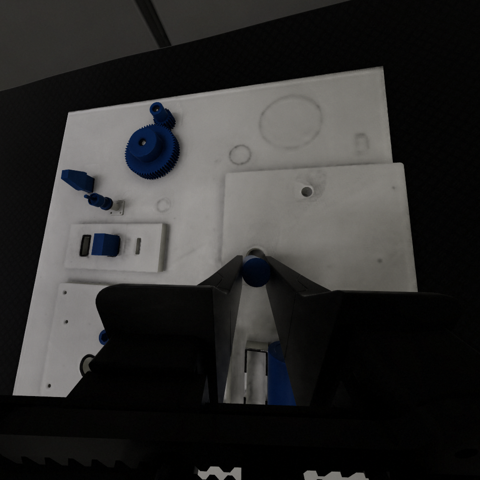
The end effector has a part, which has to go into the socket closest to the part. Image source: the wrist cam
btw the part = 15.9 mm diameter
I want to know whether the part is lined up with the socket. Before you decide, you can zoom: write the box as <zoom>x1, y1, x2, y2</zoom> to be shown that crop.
<zoom>210, 210, 310, 310</zoom>
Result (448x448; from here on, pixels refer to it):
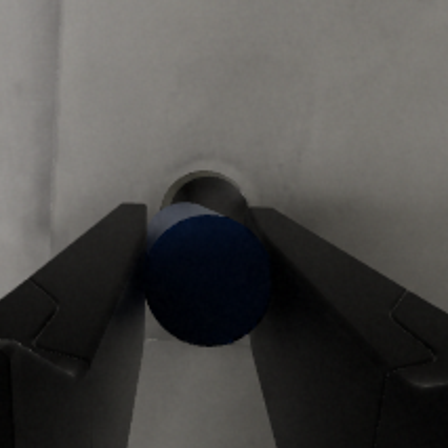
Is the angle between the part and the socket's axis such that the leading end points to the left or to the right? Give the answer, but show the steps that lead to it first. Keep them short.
Leading end at (184, 244)
30 mm back along its center line: (196, 262)
If it were straight, that would be at (166, 247)
The difference has a component of 29.6 px to the right
At about 6.74 px/mm, that's 29.6 / 6.74 = 4.4 mm
Its tail end leans asin(4.4 / 30) = 8° that way, so its leading end points to the left
=> Left
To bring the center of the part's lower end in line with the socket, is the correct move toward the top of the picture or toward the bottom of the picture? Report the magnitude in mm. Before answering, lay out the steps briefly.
Leading end at (184, 244), socket at (204, 215)
Gap along the axis ≈ 3.1 mm
Pushed straight in, it lands at (186, 244)
Its miss has a component of 29.0 px toward the bottom of the picture
Scale that way ≈ 5.2 px/mm
Offset = 29.0 / 5.2 = 5.6 mm
=> 5.6 mm up
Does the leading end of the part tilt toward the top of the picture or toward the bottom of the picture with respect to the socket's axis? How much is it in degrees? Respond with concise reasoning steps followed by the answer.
Leading end at (184, 244)
30 mm back along its center line: (196, 262)
If it were straight, that would be at (166, 247)
The difference has a component of 14.9 px toward the bottom of the picture
At about 6.84 px/mm, that's 14.9 / 6.84 = 2.2 mm
Its tail end leans asin(2.2 / 30) = 4° that way, so its leading end points toward the top of the picture
=> 4° up
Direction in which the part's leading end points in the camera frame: [0.01, 0.06, 1.00]
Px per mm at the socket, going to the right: 5.2
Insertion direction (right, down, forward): [0.16, 0.13, 0.98]
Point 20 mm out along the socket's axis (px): (197, 212)
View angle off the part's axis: 6°
